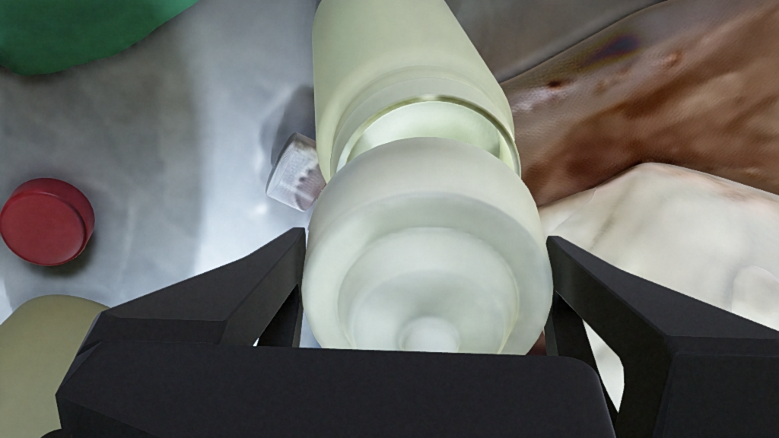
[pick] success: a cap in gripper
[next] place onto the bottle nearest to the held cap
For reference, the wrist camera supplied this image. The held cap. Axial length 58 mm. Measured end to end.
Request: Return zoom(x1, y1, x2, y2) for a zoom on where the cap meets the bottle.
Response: zoom(260, 0, 630, 370)
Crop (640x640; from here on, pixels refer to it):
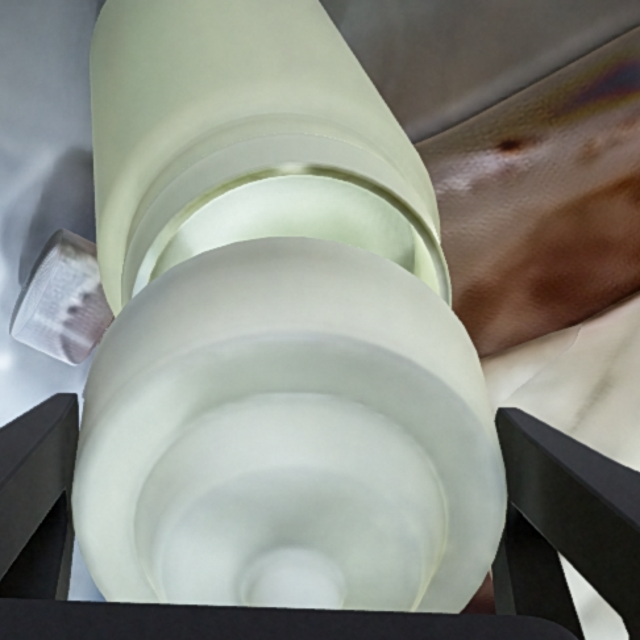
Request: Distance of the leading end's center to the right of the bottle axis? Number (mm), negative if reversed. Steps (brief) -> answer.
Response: Leading end at (284, 417), bottle at (292, 318)
Gap along the axis ≈ 28.6 mm
Pushed straight on, it lands at (260, 327)
Its miss has a component of 33.0 px to the left
Scale that way ≈ 6.57 px/mm
Offset = 33.0 / 6.57 = 5.0 mm
=> -5.0
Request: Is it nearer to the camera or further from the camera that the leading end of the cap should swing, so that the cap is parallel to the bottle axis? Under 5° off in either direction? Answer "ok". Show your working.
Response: Leading end at (284, 417)
30 mm back along its center line: (290, 552)
If it were straight, that would be at (317, 540)
The difference has a component of 4.7 px further from the camera
At about 7.04 px/mm, that's 4.7 / 7.04 = 0.7 mm
Its back end leans asin(0.7 / 30) = 1° that way, so its leading end points nearer to the camera
=> ok
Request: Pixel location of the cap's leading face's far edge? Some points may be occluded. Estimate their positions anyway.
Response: (331, 571)
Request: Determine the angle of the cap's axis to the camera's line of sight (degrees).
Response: 32°
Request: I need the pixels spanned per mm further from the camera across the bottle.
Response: 5.9
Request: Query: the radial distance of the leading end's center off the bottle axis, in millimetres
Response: 5.0 mm
